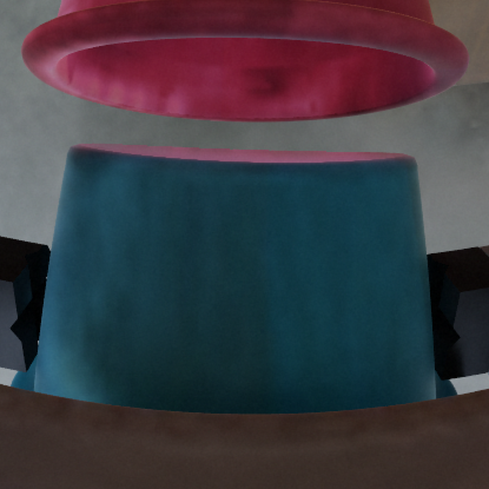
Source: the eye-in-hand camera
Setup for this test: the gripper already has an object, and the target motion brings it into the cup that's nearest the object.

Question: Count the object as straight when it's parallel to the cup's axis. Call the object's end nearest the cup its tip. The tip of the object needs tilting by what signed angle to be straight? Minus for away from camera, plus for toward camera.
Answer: -7°
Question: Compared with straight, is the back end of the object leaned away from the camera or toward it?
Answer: Away from the camera
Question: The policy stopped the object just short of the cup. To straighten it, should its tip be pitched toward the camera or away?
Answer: Its tip should be pitched away from the camera.
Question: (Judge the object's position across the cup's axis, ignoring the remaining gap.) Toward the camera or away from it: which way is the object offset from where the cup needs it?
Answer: Away
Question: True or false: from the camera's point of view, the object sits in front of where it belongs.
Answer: False
